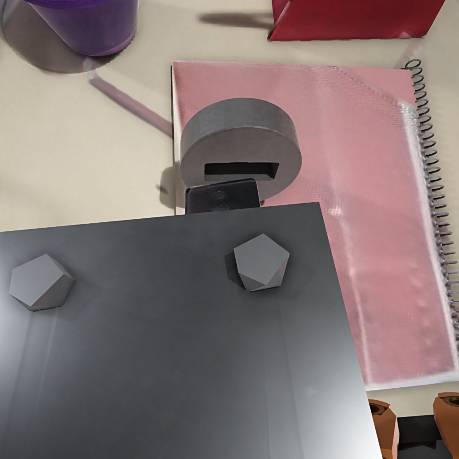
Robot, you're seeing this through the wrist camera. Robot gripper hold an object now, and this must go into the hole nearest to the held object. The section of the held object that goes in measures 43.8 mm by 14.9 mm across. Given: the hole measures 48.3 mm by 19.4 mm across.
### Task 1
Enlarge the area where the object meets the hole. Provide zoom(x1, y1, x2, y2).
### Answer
zoom(110, 70, 310, 270)
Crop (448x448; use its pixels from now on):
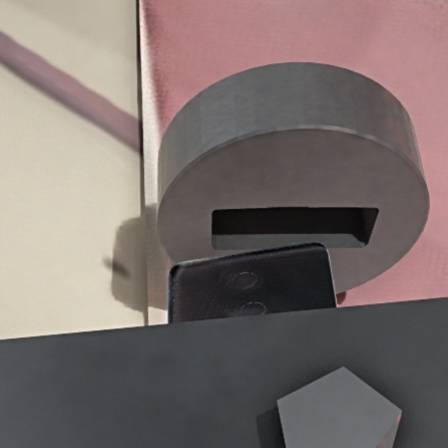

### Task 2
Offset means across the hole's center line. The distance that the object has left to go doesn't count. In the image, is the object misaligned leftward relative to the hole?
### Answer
Yes

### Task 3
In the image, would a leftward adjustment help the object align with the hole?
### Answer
No

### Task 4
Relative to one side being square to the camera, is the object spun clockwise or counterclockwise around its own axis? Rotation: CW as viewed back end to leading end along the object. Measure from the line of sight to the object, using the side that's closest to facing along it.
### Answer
counterclockwise

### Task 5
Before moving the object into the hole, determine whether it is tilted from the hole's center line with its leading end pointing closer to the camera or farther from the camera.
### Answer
farther

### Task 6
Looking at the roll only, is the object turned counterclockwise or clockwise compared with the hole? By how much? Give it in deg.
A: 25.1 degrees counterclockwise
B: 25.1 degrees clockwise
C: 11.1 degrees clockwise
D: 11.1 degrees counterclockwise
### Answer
D

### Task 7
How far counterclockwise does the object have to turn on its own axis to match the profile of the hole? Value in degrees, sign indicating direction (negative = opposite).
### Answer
-11.1

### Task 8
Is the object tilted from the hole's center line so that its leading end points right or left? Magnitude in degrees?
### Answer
0.7 degrees left

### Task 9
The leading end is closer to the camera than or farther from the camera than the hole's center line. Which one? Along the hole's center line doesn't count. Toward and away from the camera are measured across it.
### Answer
closer

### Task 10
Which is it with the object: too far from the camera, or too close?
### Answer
Too close to the camera, 5.8 mm.

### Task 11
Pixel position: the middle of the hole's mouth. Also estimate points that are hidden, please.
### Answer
(293, 228)

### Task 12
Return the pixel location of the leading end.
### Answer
(249, 267)

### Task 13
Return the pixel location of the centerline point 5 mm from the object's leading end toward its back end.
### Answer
(250, 281)

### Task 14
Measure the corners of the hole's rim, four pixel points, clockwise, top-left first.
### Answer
(211, 207), (380, 205), (368, 247), (211, 250)

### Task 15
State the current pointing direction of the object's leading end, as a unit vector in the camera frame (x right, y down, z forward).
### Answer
[-0.07, -0.81, 0.58]

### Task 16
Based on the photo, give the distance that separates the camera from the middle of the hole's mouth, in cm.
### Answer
22.4 cm

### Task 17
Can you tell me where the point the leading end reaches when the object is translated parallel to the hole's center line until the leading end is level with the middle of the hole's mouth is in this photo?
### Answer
(246, 219)

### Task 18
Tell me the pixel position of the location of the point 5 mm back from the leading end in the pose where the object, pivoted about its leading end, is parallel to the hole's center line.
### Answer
(250, 282)
